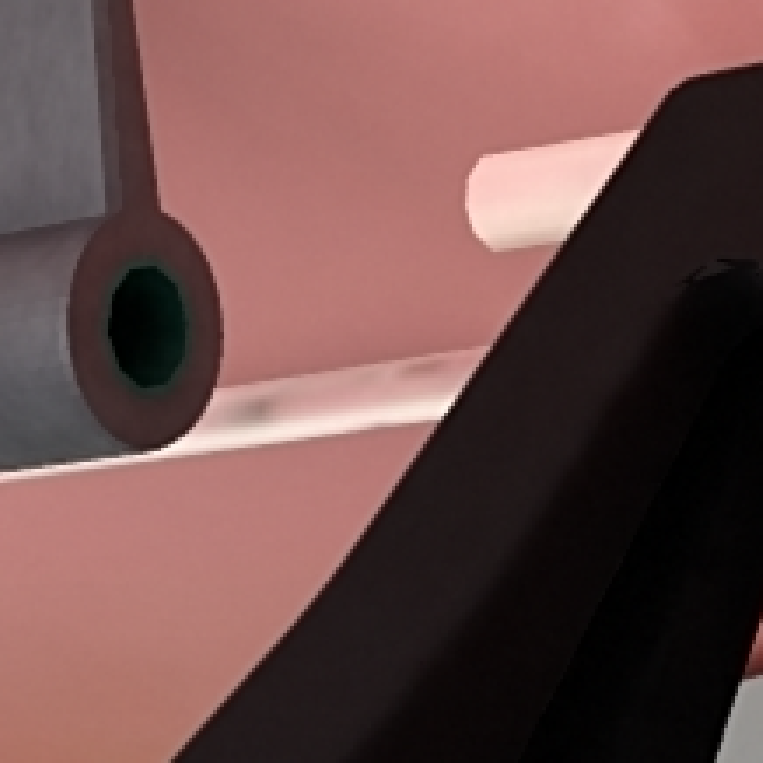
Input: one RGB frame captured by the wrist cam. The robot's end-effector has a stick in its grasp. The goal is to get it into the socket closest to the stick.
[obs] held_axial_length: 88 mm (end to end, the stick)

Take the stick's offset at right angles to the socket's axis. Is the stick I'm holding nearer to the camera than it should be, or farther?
It's farther than it should be.

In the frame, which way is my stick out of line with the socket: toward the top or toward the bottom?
top

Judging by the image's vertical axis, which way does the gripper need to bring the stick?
Down

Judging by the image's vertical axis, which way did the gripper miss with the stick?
Up
